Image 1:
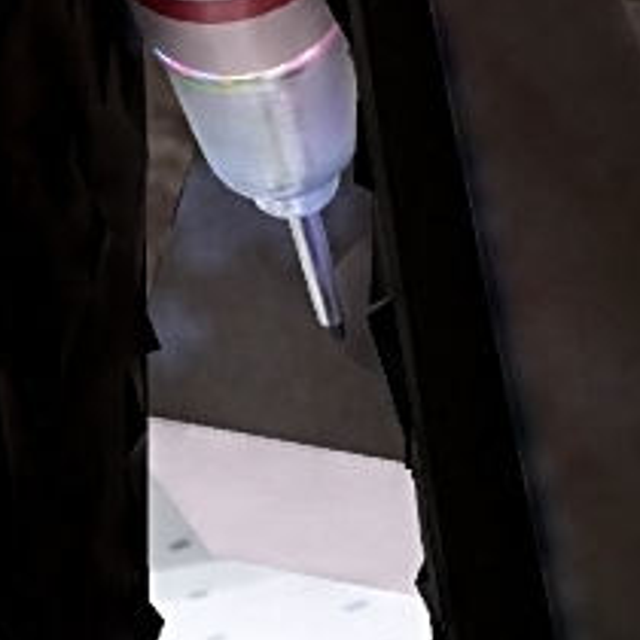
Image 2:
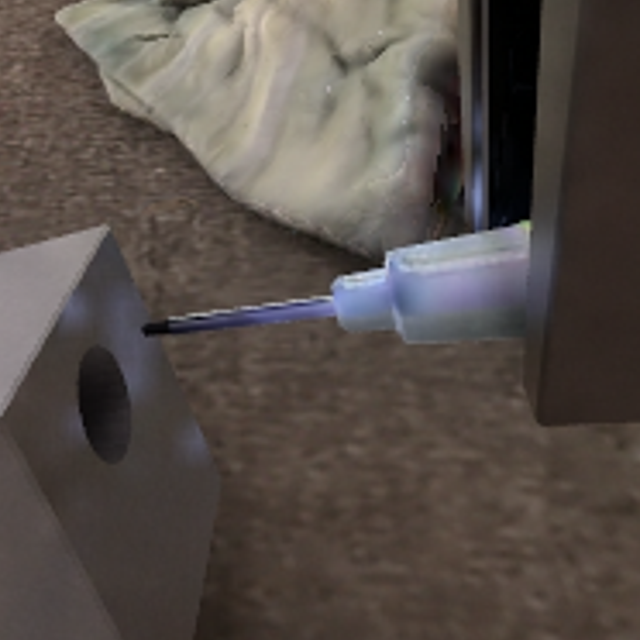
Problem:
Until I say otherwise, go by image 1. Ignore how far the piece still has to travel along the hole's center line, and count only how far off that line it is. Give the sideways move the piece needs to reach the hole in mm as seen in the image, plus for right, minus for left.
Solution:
+5.7 mm
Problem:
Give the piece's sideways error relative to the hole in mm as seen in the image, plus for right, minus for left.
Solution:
-5.7 mm
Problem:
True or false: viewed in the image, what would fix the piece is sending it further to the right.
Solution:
True
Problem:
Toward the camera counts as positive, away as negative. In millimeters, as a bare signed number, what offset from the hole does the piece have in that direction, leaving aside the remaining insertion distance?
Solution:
3.9
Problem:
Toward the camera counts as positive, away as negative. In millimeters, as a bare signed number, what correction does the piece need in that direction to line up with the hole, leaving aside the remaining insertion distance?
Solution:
-3.9
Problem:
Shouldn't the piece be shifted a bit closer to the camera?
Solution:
No
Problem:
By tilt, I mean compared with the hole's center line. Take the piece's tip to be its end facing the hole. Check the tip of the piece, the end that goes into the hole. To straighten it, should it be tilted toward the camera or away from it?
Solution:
Away from it
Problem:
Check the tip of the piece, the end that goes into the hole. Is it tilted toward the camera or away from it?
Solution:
Toward the camera
